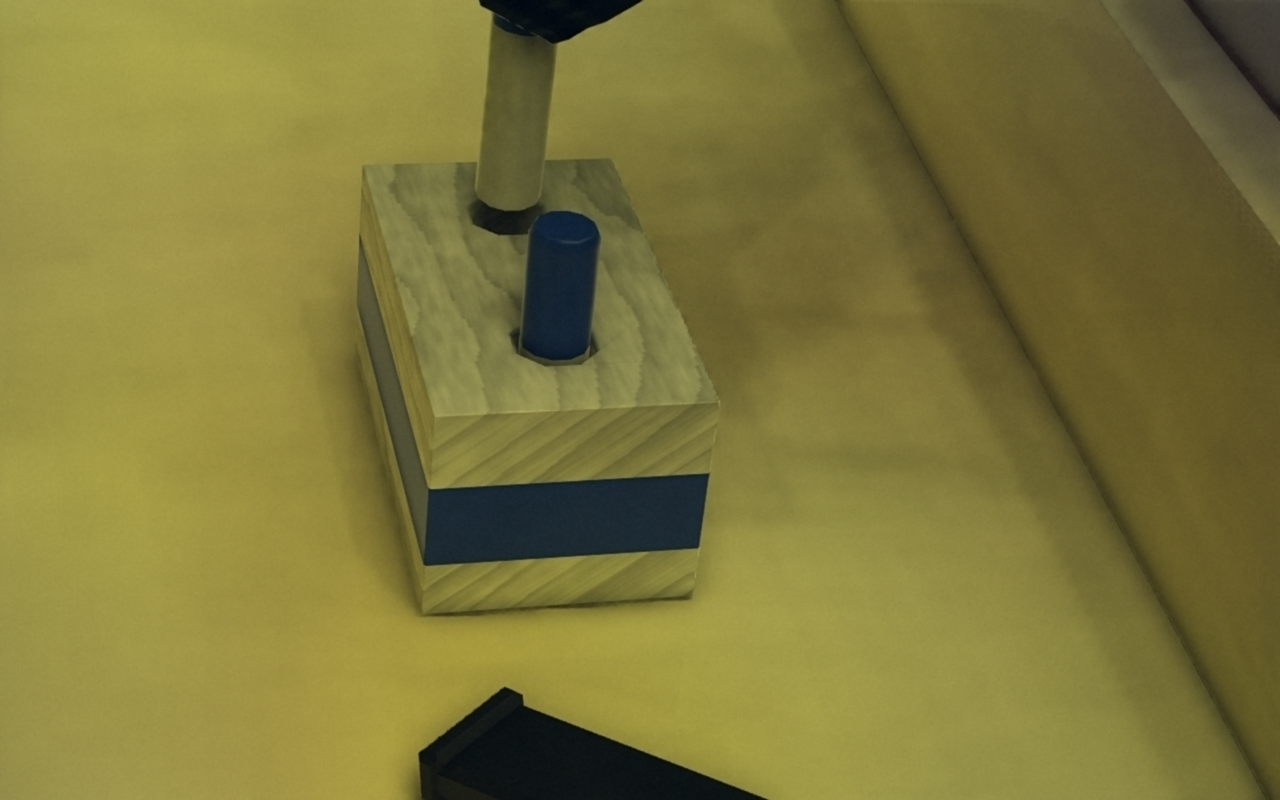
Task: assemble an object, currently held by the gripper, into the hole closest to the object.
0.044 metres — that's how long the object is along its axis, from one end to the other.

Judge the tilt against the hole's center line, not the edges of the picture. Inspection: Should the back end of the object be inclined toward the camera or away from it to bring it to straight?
The back end should be inclined 3° away from the camera.

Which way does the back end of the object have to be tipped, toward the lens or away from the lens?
Away from the lens

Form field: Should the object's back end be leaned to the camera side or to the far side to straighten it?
The back end should be leaned 3° to the far side.
